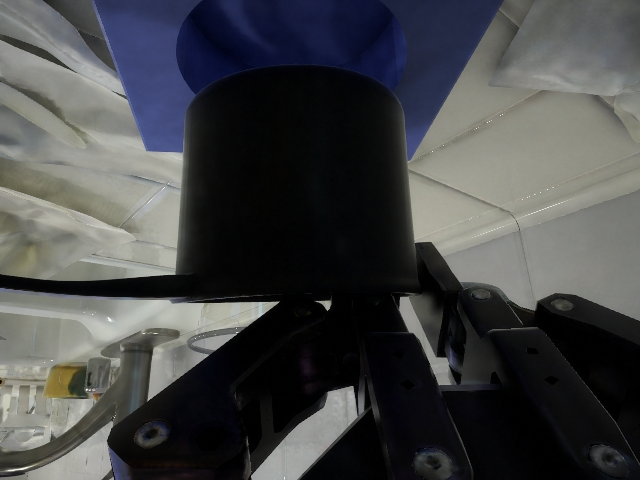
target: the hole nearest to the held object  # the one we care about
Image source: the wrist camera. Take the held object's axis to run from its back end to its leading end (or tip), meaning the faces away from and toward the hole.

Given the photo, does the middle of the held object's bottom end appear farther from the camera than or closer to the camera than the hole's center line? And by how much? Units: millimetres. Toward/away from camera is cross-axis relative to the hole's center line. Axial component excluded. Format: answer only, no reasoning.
Farther, 6.6 mm

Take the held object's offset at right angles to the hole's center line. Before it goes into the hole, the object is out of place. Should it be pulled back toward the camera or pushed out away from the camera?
Pulled back

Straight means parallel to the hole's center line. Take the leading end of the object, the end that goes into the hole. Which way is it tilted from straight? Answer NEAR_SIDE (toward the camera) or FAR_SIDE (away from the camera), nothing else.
NEAR_SIDE
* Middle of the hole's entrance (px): (293, 68)
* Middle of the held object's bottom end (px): (294, 111)
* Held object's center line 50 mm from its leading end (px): (299, 261)
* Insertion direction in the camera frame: [-0.03, -0.93, 0.36]
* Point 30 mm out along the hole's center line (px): (294, 148)
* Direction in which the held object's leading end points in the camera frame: [-0.04, -0.99, 0.15]
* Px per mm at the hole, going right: 3.1
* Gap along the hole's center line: 11.8 mm
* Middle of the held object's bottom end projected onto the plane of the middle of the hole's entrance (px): (294, 82)
